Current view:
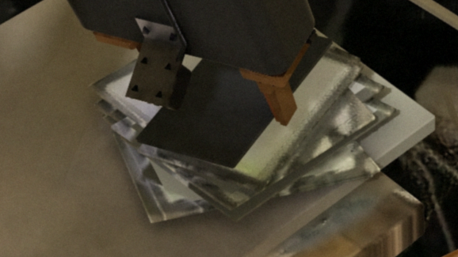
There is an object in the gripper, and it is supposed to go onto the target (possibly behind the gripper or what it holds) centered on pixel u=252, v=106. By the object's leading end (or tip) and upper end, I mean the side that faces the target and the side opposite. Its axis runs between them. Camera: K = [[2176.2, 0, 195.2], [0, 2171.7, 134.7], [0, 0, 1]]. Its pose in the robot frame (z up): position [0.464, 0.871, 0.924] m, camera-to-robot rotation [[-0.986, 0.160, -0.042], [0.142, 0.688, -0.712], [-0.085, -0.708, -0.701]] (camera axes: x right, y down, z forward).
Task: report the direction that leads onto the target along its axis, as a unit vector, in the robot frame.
[0.00, 0.00, -1.00]
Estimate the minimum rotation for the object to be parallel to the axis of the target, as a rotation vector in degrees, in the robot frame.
[-4, -7, 0]
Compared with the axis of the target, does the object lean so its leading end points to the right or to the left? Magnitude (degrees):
Right, 7°
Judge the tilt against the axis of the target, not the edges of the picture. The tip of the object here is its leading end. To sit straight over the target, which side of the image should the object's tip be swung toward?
Left
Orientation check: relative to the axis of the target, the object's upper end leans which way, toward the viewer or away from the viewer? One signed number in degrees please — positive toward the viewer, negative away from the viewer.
-3
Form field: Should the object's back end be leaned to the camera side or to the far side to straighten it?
The back end should be leaned 3° to the camera side.
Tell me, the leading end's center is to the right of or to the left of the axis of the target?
Left
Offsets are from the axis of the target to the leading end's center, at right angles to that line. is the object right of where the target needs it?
no
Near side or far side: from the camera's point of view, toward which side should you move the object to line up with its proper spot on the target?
Far side
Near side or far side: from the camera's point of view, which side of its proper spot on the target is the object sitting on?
Near side
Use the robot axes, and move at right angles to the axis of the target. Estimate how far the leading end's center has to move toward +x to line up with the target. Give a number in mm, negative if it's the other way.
-10
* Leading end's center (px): (236, 91)
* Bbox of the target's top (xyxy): [136, 22, 364, 196]
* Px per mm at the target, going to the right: 1.7
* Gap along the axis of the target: 25 mm
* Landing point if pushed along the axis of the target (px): (239, 122)
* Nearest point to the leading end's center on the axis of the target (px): (249, 75)
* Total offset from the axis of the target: 15 mm
